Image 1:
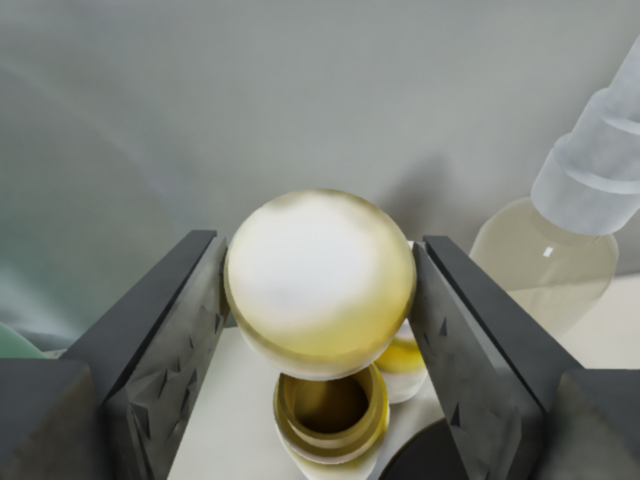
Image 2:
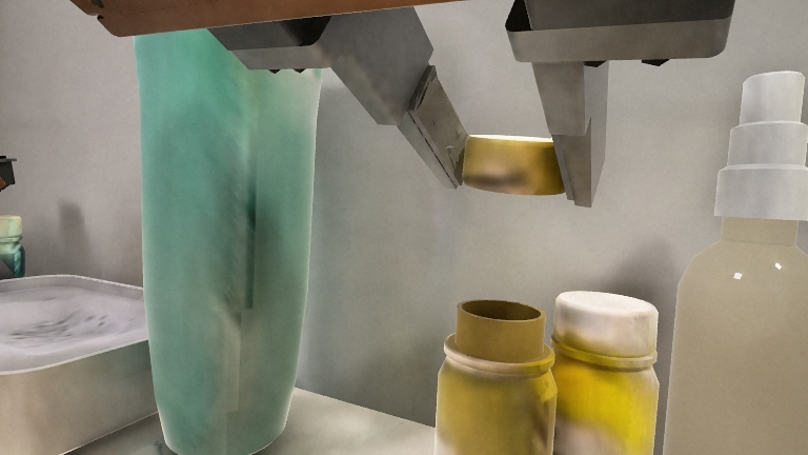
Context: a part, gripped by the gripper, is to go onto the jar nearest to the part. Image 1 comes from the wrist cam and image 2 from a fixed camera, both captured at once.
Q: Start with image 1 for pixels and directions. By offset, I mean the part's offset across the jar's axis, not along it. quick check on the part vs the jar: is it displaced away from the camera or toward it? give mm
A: away from the camera, 5.3 mm
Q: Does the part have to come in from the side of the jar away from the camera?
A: Yes
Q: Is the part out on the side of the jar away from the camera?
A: Yes
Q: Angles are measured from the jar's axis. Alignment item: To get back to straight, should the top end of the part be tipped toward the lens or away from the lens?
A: The top end should be tipped 9° away from the lens.
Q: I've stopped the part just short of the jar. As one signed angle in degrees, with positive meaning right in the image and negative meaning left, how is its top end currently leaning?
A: 4°
